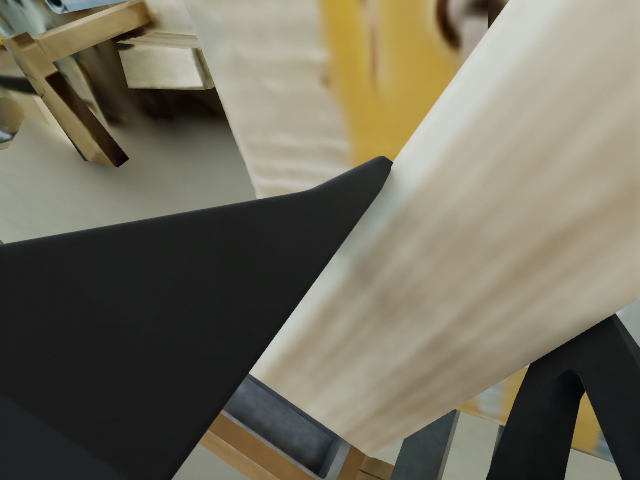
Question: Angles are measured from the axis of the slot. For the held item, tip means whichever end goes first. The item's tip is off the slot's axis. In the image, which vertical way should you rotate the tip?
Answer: Up
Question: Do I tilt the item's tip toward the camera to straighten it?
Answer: No.
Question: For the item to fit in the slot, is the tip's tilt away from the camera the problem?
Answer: No
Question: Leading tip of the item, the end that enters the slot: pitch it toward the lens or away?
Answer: Away
